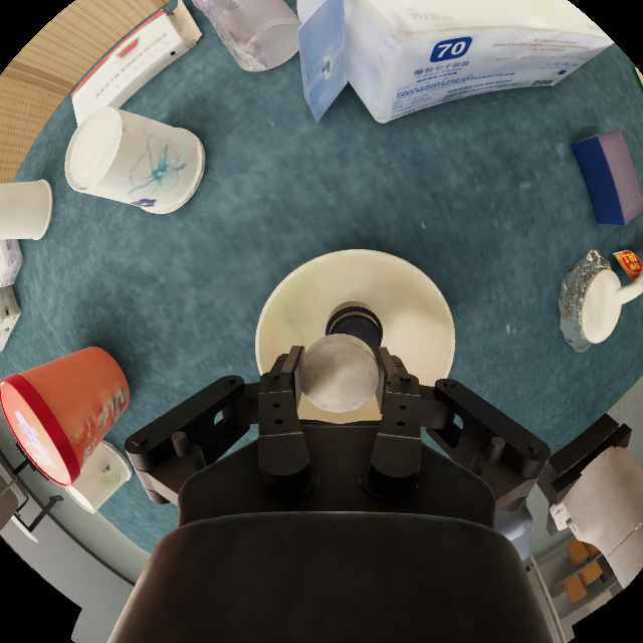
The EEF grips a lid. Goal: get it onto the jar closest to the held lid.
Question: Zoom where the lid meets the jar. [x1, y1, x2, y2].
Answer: [240, 270, 410, 440]
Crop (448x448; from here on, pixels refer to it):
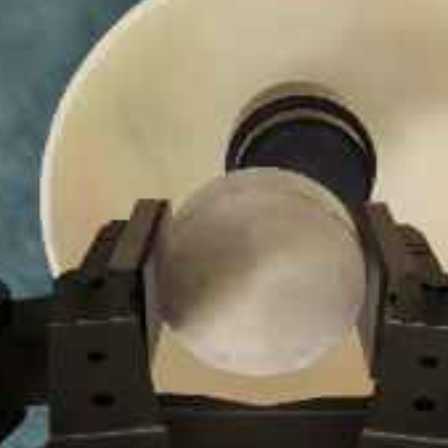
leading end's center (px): [261, 260]
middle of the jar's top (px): [304, 187]
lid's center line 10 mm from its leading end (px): [261, 282]
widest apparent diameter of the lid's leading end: 197 px
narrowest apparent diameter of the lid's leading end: 177 px
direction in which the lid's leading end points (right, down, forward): [0.06, -0.27, 0.96]
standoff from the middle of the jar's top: 34.2 mm
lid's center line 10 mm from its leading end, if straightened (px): [261, 283]
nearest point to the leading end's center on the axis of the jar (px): [314, 248]
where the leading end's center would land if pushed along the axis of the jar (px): [260, 198]

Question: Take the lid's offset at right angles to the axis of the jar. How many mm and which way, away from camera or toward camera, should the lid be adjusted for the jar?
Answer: 1.7 mm toward the camera.

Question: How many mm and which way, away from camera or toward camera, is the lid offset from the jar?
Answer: 1.7 mm away from the camera.

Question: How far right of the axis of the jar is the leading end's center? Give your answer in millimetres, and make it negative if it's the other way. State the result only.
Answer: -10.8

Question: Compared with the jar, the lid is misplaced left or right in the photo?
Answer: Left
